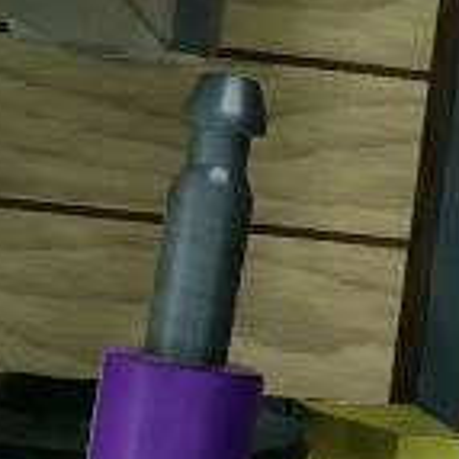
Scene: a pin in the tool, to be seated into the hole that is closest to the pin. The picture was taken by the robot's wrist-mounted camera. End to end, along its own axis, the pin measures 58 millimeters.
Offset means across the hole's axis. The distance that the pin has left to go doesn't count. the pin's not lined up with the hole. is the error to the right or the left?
to the right

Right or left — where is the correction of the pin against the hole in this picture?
Left

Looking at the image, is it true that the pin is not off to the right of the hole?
No

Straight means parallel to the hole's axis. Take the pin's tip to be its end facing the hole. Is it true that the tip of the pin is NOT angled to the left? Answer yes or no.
yes
